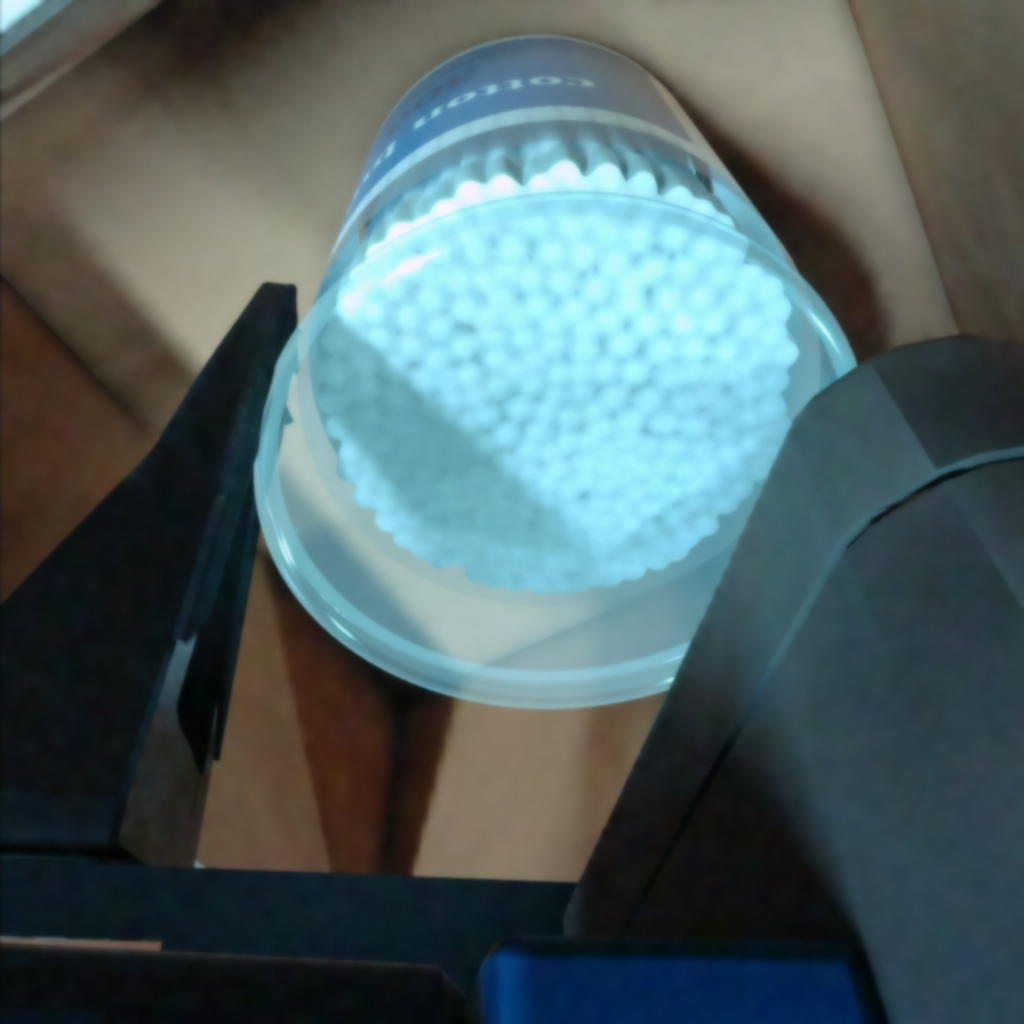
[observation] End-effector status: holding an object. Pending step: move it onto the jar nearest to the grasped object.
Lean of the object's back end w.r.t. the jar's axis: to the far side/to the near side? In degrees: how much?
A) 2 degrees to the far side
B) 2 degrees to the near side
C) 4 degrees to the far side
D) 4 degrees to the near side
C
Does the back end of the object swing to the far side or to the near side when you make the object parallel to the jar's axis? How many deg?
near side, 4 degrees
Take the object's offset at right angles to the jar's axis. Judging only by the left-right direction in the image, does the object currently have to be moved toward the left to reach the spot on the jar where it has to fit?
No
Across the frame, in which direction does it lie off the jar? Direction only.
left
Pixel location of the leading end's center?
x=561, y=483
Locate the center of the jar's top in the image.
x=558, y=409
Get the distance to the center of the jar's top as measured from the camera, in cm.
14.1 cm
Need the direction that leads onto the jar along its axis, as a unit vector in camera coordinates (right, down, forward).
[-0.02, -0.58, 0.82]
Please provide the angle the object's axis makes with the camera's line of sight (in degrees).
38 degrees
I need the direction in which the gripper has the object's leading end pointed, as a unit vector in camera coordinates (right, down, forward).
[-0.03, -0.63, 0.77]
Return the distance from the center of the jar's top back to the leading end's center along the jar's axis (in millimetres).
14.6 mm
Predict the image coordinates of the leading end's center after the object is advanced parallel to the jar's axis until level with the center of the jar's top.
x=555, y=429
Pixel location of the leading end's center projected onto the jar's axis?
x=565, y=462
